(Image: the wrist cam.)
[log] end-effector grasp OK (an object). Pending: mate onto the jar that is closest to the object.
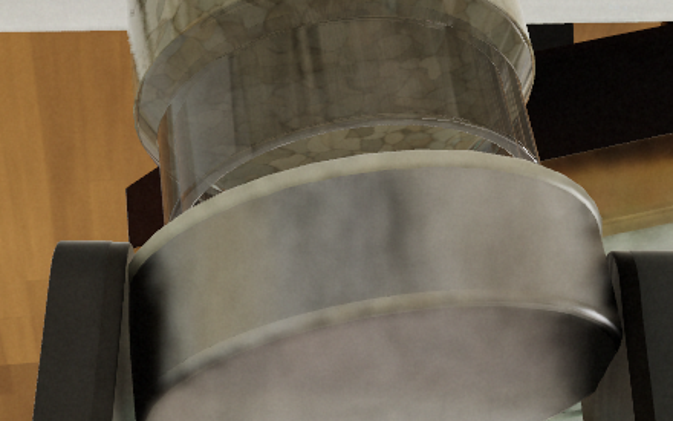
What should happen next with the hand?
Swing the object's tail end 3° toward the camera, pivoting on its leading end. Move the object 5 mm away from the camera. Then guide it straight on.
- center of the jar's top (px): (359, 223)
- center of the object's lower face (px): (365, 264)
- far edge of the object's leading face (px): (379, 346)
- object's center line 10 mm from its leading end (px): (381, 363)
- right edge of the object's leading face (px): (599, 225)
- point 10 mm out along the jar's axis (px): (374, 312)
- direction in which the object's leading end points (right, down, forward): [-0.17, -0.86, 0.47]
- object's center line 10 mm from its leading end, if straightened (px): (381, 360)
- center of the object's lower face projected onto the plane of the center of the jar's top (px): (354, 199)
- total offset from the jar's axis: 5 mm
